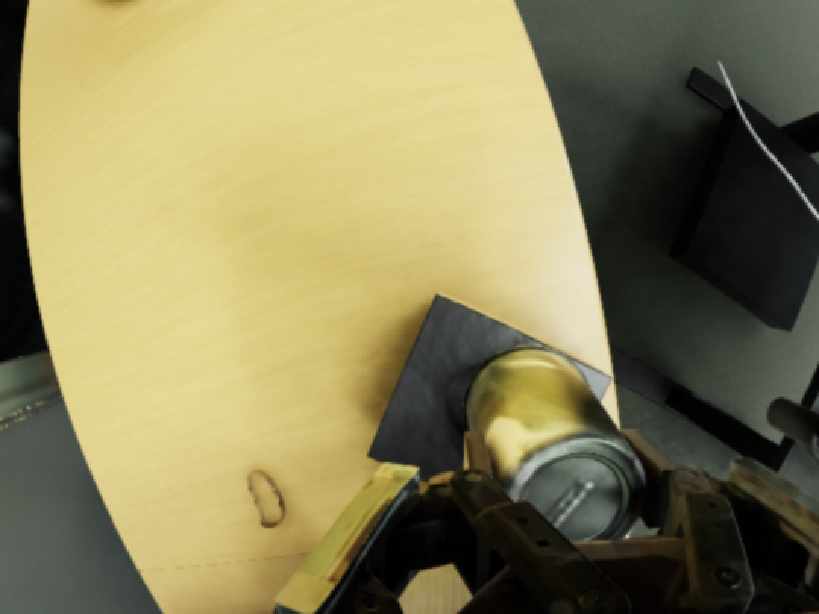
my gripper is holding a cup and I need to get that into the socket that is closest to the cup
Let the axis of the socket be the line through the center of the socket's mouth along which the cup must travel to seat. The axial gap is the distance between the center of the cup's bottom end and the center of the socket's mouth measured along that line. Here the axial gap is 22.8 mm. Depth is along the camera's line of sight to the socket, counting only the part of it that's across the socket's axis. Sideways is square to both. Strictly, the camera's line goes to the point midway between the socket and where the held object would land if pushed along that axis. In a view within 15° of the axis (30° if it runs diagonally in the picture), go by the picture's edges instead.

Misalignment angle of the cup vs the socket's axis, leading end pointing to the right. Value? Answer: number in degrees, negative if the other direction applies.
-0.5
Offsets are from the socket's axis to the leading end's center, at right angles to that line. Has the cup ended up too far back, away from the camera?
No
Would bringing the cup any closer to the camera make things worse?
Yes
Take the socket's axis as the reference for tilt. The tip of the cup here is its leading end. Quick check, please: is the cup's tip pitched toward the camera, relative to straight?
Yes
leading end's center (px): (529, 409)
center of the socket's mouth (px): (502, 416)
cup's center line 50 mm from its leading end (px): (549, 450)
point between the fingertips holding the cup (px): (551, 450)
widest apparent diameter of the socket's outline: 119 px
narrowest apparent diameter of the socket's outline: 113 px
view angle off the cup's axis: 20.9°
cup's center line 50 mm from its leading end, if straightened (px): (545, 444)
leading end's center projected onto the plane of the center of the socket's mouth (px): (523, 398)
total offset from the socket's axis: 15.3 mm
